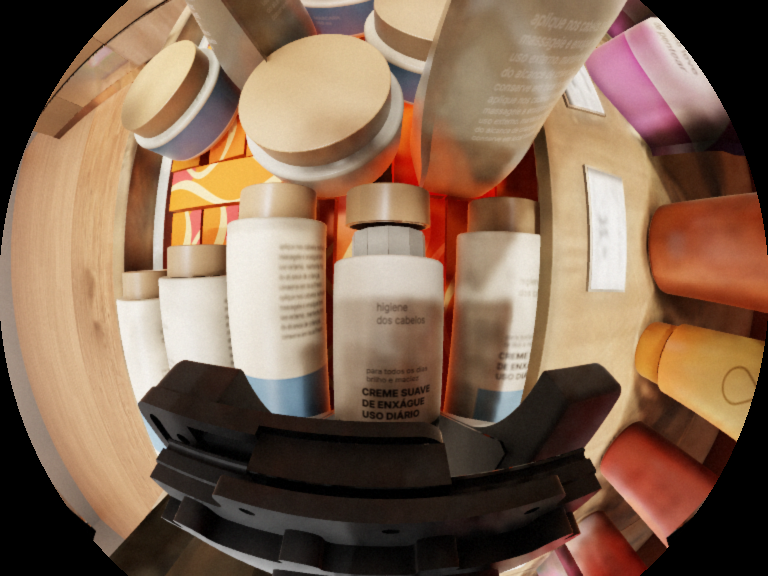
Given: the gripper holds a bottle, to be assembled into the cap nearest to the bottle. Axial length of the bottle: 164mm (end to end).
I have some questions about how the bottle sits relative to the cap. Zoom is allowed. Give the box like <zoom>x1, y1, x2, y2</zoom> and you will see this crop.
<zoom>230, 140, 520, 430</zoom>
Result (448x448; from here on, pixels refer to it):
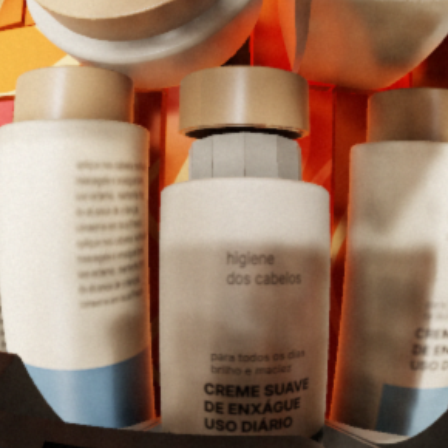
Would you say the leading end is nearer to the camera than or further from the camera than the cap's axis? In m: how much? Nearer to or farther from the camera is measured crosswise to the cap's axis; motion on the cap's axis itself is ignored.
Hard to tell from this view: somewhere between 0.0110 m nearer and 0.0080 m further. I'd look again from closer, or from another side.
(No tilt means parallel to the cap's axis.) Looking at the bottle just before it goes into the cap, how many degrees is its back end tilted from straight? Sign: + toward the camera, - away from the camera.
+10°
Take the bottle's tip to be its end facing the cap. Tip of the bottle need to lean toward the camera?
Yes
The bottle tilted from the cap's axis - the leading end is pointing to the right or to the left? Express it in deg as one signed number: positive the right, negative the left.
0
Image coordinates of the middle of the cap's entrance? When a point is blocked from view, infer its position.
[243, 135]
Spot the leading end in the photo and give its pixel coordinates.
[245, 148]
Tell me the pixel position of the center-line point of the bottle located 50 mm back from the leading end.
[244, 291]
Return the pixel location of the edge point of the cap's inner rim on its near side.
[243, 126]
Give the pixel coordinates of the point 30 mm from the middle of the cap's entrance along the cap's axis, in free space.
[242, 221]
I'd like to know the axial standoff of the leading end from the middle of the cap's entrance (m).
0.0045 m
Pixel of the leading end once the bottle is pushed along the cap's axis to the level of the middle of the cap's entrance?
[245, 136]
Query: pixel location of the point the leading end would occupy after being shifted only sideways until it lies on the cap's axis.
[243, 148]
